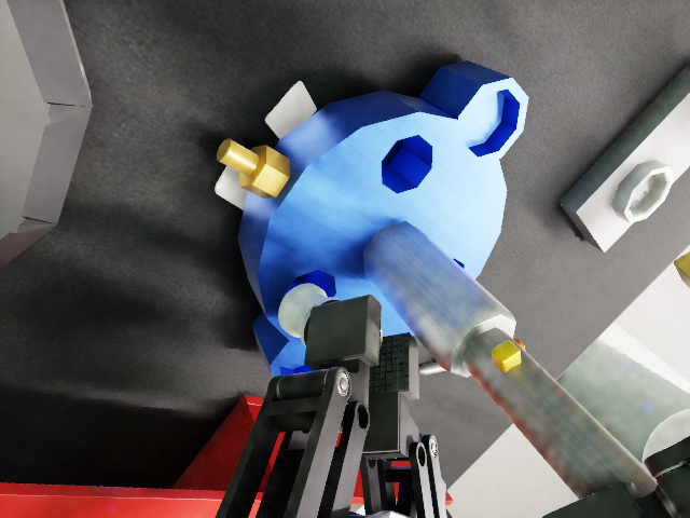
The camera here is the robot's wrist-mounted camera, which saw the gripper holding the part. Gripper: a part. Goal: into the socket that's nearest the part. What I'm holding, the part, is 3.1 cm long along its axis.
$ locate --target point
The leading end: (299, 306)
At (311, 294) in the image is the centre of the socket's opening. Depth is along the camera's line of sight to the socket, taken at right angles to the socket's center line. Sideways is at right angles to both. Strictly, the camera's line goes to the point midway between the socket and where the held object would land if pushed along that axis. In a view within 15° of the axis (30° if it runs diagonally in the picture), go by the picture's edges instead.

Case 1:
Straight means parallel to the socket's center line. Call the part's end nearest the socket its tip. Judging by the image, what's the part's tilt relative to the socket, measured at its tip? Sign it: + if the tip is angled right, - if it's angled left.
-17°
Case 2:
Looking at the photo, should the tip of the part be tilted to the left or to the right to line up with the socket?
To the right.
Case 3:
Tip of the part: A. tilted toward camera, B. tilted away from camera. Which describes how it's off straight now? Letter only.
B
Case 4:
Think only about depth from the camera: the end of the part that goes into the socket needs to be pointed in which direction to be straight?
Toward the camera
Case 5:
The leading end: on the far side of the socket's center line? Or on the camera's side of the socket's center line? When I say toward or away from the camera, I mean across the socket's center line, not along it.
Camera's side
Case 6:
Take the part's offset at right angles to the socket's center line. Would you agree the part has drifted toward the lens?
Yes
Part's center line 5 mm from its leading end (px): (307, 312)
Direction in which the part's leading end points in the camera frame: [-0.63, -0.32, 0.70]
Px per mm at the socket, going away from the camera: 2.1
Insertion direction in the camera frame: [-0.42, -0.54, 0.73]
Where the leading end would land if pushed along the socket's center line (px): (294, 298)
